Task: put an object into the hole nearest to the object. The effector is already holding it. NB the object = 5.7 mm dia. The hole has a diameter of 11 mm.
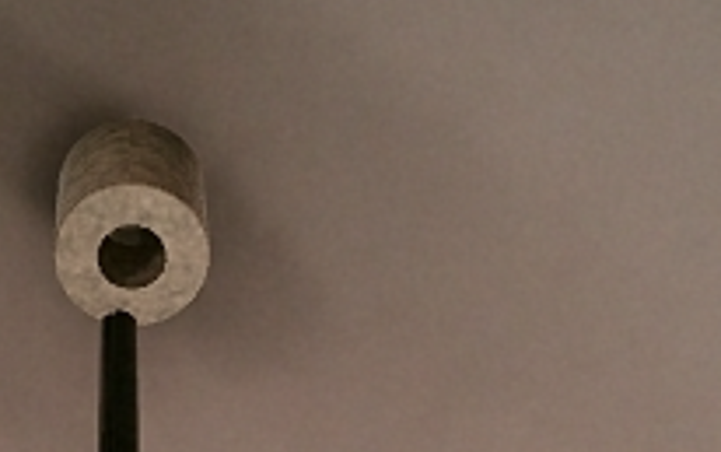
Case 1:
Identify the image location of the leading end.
(118, 326)

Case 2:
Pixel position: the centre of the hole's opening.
(131, 257)

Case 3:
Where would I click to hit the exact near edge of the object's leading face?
(118, 309)

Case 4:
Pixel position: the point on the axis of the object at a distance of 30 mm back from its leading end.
(118, 434)

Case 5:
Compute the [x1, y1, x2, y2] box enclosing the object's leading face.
[99, 309, 137, 342]

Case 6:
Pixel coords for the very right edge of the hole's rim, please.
(167, 257)

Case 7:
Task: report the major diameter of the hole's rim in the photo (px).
70 px

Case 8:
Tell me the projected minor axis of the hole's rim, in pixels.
64 px

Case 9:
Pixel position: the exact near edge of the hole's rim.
(131, 224)

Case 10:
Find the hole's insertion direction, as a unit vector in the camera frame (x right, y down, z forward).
[-0.01, -0.58, 0.81]

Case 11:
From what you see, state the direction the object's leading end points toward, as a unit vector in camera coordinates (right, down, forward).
[-0.01, -0.61, 0.79]

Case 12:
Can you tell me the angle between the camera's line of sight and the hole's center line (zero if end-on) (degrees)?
26 degrees

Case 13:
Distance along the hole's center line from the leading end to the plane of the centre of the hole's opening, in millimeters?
15.3 mm

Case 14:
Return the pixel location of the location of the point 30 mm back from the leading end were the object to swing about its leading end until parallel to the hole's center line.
(118, 427)

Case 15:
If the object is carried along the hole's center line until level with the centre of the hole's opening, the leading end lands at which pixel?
(118, 281)

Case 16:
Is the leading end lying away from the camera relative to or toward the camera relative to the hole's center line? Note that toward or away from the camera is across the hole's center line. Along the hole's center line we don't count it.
away

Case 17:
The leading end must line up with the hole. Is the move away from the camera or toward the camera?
toward
